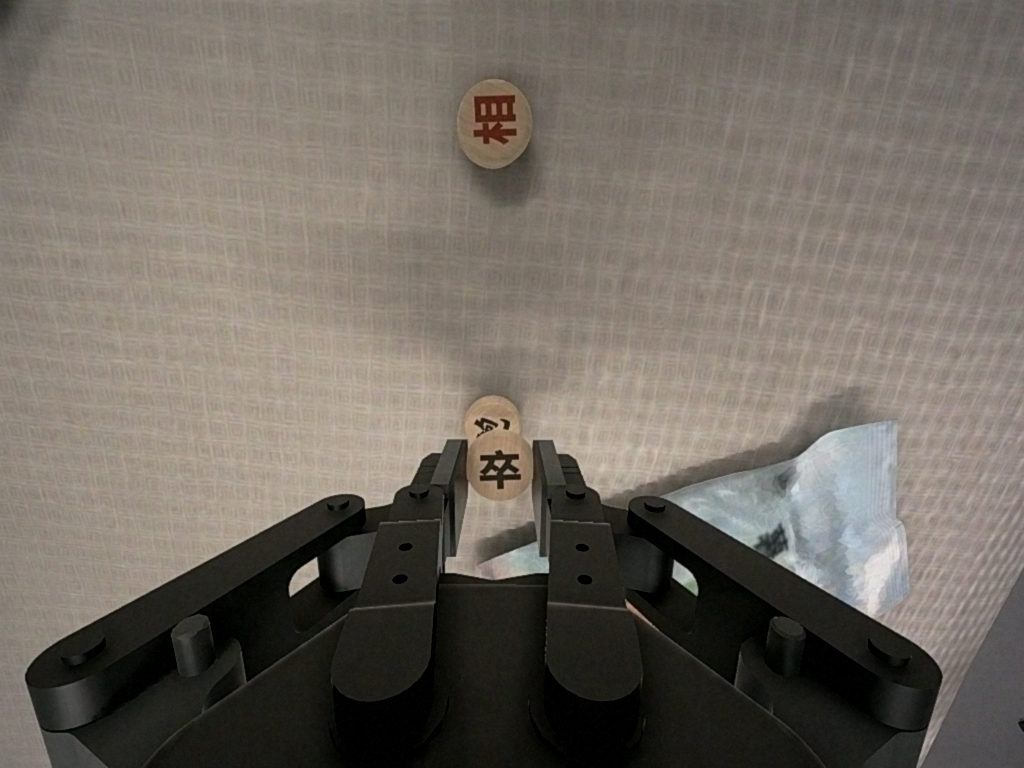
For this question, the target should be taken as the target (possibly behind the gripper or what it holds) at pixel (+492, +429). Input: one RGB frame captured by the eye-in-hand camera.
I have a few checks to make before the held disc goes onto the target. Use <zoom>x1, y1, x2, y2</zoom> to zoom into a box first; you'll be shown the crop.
<zoom>380, 370, 560, 550</zoom>
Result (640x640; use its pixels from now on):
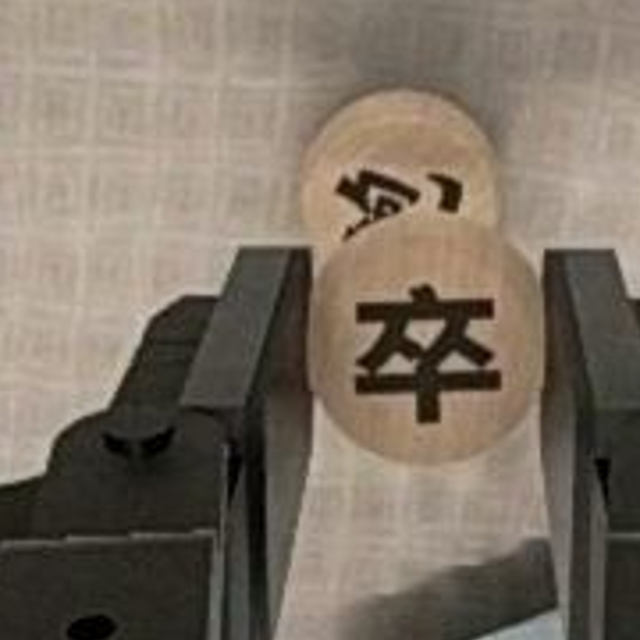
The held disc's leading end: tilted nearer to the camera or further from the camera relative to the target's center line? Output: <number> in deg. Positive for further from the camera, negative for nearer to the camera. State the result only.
+11.1
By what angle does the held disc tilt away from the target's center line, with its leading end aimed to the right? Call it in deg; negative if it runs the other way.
+1.0
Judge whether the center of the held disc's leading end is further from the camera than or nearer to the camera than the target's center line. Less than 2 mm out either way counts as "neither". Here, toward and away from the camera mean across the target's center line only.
nearer
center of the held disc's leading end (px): (428, 318)
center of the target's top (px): (400, 210)
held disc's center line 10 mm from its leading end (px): (426, 352)
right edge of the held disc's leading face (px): (543, 321)
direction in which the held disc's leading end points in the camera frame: [-0.01, -0.15, 0.99]
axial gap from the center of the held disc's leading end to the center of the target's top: 30 mm
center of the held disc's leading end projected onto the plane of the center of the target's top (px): (428, 191)
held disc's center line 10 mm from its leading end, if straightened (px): (428, 370)
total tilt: 11.2 deg
